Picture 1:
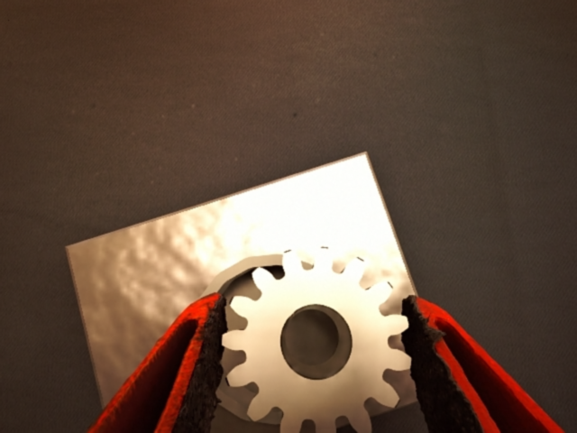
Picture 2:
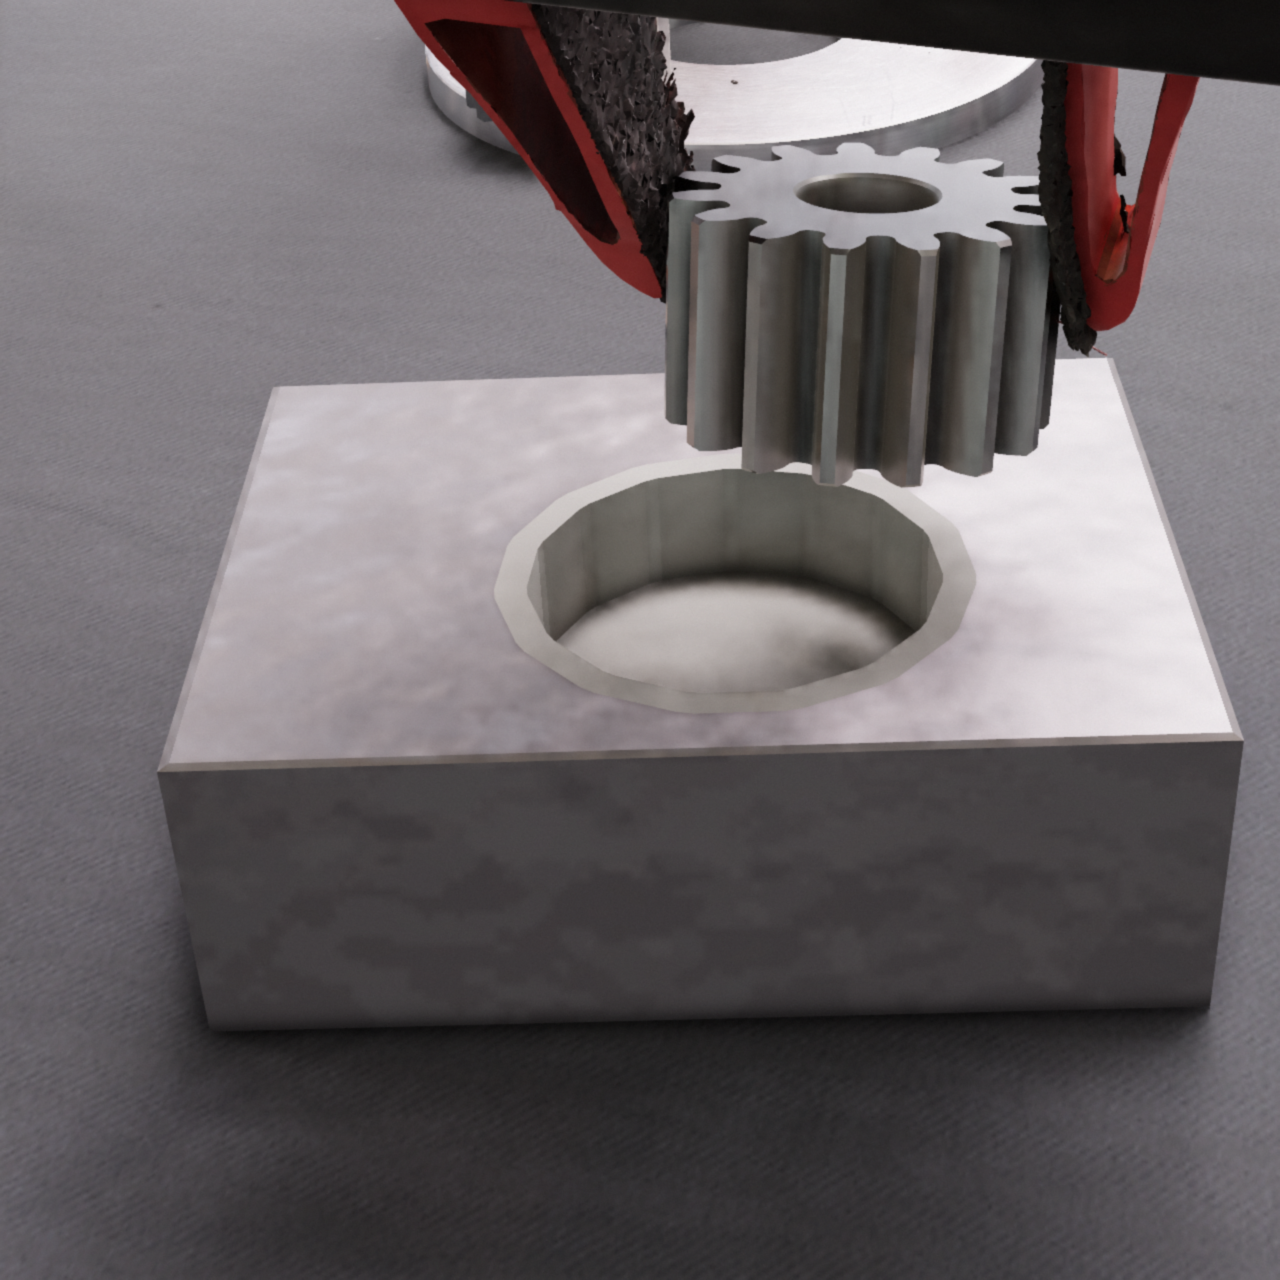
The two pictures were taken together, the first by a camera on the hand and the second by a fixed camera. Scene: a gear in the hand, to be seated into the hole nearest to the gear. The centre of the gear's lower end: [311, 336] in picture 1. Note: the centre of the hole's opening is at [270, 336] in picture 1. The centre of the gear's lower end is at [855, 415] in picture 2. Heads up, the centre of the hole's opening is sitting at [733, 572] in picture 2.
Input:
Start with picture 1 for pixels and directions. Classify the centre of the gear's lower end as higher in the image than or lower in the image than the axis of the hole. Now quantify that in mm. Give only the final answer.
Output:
3.8 mm higher
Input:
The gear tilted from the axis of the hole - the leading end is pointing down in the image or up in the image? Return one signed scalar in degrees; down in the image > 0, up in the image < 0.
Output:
8
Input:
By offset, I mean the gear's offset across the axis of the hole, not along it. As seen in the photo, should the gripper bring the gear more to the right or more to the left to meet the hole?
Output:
It should bring it more to the left.
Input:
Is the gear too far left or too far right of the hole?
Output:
right
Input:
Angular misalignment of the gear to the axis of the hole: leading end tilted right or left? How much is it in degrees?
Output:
1° left
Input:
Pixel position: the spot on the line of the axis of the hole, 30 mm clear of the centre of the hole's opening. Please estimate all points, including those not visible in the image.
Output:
[261, 358]
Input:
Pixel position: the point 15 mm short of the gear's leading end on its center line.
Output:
[314, 339]
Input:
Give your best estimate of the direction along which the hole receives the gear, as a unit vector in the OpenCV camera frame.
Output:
[0.03, 0.13, 0.99]
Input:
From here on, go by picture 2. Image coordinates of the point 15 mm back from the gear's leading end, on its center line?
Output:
[862, 285]
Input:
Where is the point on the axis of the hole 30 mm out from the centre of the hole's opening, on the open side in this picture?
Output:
[727, 341]
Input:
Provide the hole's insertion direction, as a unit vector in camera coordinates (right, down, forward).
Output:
[0.04, 0.83, 0.56]
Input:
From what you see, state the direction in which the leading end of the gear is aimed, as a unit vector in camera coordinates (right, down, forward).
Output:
[-0.01, 0.89, 0.45]
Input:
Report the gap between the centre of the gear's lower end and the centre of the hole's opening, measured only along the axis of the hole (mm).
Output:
20.5
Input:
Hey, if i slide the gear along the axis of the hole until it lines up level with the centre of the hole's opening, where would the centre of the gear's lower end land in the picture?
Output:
[853, 570]
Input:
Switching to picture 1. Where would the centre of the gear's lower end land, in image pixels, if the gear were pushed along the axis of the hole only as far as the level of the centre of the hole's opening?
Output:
[310, 325]
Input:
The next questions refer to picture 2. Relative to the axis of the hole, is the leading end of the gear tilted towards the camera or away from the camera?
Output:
Towards
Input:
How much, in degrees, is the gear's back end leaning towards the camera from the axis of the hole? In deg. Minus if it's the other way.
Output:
-8
